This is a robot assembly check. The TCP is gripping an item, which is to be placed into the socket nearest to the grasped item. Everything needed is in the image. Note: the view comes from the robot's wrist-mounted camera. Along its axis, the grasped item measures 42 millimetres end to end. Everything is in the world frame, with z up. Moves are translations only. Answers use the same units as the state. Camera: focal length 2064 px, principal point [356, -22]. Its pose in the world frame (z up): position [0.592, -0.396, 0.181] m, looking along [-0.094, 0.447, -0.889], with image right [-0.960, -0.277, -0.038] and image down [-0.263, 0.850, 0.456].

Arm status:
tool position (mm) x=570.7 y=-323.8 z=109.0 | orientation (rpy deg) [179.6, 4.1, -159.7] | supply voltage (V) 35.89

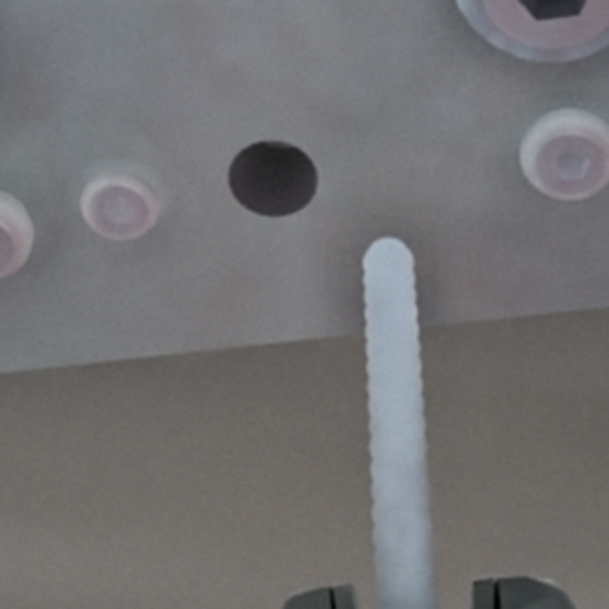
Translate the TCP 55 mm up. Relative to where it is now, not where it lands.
x=0.0 y=0.0 z=55.0
